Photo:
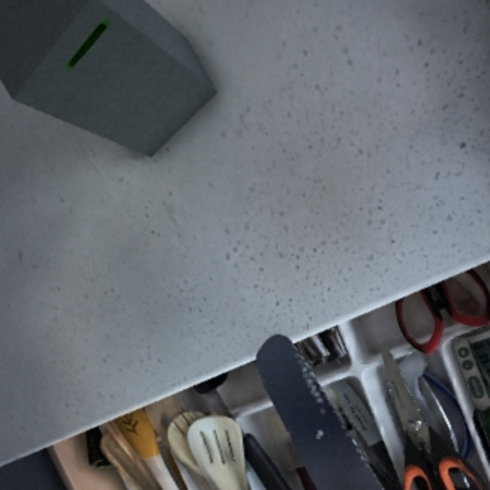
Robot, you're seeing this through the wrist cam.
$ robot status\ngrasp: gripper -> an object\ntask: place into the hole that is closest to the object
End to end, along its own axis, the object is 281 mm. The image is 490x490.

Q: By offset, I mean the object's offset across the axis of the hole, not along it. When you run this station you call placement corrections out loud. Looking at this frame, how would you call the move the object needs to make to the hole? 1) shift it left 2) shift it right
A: 1
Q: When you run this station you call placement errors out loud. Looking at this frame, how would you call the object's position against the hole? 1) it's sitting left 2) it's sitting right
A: 2
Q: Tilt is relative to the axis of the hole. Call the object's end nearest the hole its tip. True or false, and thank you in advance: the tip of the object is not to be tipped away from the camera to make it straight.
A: True
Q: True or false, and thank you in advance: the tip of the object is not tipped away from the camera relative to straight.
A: False
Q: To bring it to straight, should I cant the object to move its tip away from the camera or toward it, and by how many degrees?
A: Tip toward the camera, 27°
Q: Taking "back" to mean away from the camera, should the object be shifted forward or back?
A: forward
